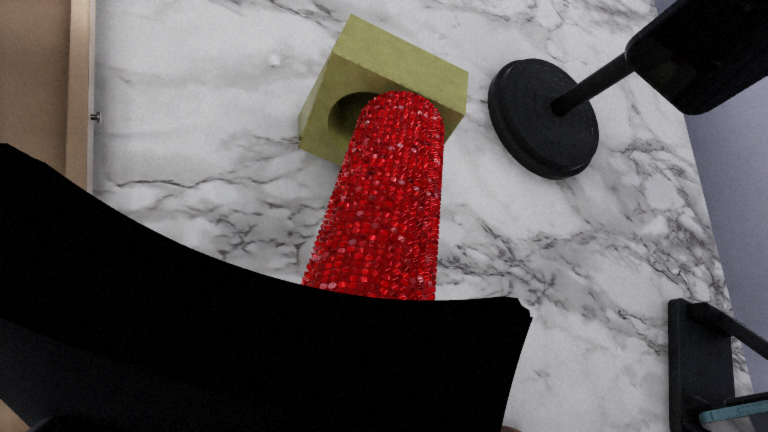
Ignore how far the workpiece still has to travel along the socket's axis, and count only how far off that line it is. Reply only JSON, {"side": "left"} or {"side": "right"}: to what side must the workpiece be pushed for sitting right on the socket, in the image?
{"side": "left"}
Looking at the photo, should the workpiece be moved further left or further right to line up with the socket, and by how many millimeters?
Further left, 13.8 mm
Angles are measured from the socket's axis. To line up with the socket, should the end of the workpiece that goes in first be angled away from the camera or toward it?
toward
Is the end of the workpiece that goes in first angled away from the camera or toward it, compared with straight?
away
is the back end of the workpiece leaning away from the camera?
no
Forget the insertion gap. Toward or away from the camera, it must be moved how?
Away from the camera
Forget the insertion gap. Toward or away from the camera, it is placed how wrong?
Too much toward the camera
